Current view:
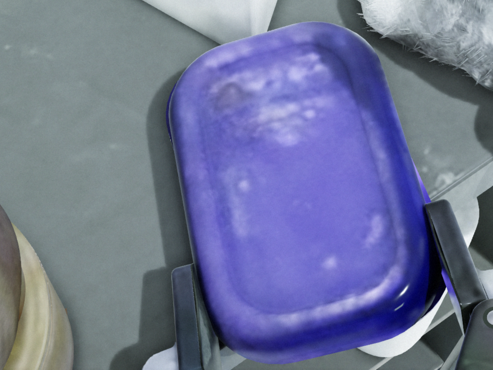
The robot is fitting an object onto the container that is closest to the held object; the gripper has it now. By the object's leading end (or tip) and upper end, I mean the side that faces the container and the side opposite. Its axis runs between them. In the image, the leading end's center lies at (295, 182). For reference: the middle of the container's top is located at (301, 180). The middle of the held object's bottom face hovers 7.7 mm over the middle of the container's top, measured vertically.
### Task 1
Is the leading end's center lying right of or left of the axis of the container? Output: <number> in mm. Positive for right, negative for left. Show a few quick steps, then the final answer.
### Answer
Leading end at (295, 182), container at (301, 180)
Gap along the axis ≈ 7.7 mm
Pushed straight on, it lands at (295, 192)
Its miss has a component of 5.2 px left
Scale that way ≈ 3.13 px/mm
Offset = 5.2 / 3.13 = 1.7 mm
So: -1.7

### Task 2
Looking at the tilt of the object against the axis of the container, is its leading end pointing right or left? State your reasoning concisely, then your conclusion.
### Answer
Leading end at (295, 182)
10 mm back along its center line: (290, 169)
If it were straight, that would be at (295, 169)
The difference has a component of 5.5 px left
At about 3.32 px/mm, that's 5.5 / 3.32 = 1.7 mm
Its upper end leans asin(1.7 / 10) = 10° that way, so its leading end points right
So: Right

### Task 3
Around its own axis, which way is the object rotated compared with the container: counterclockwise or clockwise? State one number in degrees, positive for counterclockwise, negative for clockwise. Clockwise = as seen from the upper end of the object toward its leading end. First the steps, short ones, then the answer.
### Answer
Across its leading end, its midline runs from (185, 212) to (409, 152)
Matched to the container, that would run from (188, 223) to (405, 140)
So it's rolled about 6° clockwise
So: -6

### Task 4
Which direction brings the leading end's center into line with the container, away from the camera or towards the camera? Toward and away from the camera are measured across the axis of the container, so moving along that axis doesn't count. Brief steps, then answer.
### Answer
Leading end at (295, 182), container at (301, 180)
Gap along the axis ≈ 7.7 mm
Pushed straight on, it lands at (295, 192)
Its miss has a component of 12.4 px towards the camera
Scale that way ≈ 2.86 px/mm
Offset = 12.4 / 2.86 = 4.3 mm
So: Away

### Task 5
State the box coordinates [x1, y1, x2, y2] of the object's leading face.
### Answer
[171, 28, 439, 364]

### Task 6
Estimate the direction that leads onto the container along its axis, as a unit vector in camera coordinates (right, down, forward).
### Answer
[0.07, 0.44, 0.90]

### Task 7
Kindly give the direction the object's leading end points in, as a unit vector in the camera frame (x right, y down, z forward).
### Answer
[0.24, 0.43, 0.87]

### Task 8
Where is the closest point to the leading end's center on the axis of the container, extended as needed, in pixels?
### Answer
(301, 170)

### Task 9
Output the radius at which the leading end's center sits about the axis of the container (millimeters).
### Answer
4.6
